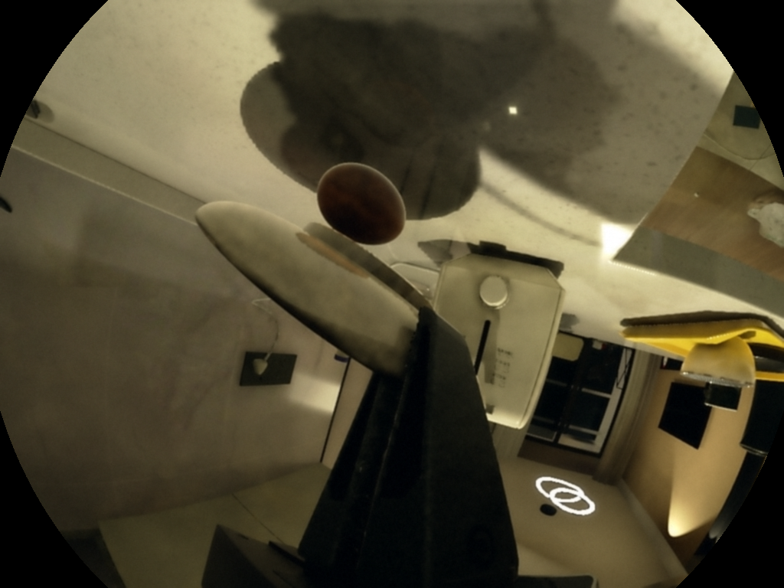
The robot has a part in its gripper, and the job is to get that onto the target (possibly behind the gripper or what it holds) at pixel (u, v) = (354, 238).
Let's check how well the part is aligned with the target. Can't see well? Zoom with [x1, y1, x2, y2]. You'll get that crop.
[220, 130, 490, 400]
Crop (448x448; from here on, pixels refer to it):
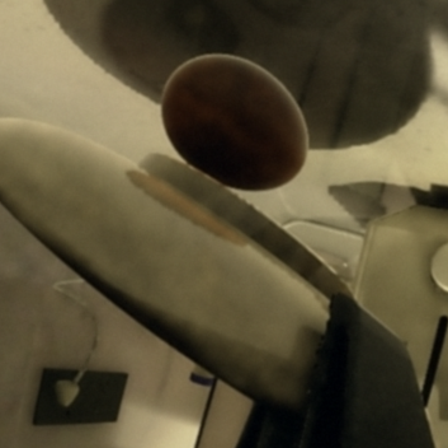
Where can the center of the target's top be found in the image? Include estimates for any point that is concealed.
(223, 179)
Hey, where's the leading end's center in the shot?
(252, 234)
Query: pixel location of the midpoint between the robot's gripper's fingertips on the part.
(321, 325)
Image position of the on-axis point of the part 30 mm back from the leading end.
(199, 306)
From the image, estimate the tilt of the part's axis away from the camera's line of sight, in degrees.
82°
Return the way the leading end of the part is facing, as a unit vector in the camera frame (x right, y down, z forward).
[0.58, -0.81, 0.12]
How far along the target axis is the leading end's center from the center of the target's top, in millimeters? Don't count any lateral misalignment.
15 mm
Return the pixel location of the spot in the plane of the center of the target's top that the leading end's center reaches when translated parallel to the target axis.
(265, 192)
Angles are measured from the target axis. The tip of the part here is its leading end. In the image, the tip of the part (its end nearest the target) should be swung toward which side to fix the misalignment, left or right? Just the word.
left
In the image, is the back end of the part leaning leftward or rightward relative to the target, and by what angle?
Leftward, 19°
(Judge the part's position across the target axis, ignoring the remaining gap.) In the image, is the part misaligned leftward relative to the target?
No
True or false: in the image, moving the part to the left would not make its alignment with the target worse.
True
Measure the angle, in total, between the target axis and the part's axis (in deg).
19°
